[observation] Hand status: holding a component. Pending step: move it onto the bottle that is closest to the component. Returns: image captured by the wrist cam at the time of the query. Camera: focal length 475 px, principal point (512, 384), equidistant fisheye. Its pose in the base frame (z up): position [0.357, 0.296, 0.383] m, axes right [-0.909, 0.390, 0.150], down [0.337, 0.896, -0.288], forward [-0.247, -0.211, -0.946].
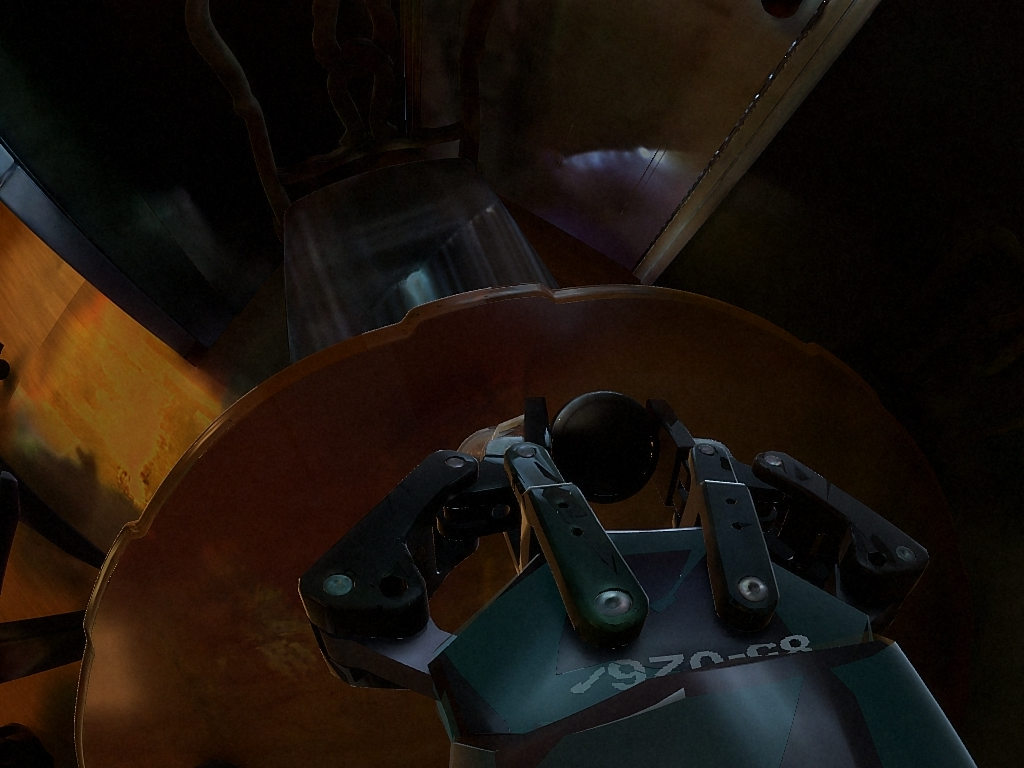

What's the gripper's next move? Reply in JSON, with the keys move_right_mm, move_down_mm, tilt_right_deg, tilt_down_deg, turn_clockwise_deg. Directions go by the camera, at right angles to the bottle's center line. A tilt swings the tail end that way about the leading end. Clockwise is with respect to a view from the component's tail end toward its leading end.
{"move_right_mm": -19.4, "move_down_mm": -1.5, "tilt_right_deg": 7, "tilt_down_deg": -15, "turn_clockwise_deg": 0}
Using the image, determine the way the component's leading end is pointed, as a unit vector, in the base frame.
[-0.21, -0.18, -0.96]
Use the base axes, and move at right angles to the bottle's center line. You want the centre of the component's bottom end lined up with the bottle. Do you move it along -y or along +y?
-y
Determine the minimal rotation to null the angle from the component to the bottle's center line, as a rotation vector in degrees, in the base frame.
[11, -12, 0]
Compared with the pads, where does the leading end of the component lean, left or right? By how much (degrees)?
1 degree left
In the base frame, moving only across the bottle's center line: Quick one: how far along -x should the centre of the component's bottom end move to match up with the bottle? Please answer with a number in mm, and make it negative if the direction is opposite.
-17
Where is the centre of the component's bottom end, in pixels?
(596, 443)
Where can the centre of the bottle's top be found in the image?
(525, 450)
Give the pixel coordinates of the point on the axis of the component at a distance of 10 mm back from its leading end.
(602, 445)
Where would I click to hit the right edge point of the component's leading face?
(644, 444)
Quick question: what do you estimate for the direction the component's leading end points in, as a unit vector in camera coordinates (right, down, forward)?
[-0.02, 0.04, 1.00]
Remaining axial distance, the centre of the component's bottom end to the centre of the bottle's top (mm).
Can't tell exactly from nearly end-on: probably 26 to 46 mm. A side view would settle it.
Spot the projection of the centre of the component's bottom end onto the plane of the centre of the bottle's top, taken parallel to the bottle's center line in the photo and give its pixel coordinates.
(573, 455)
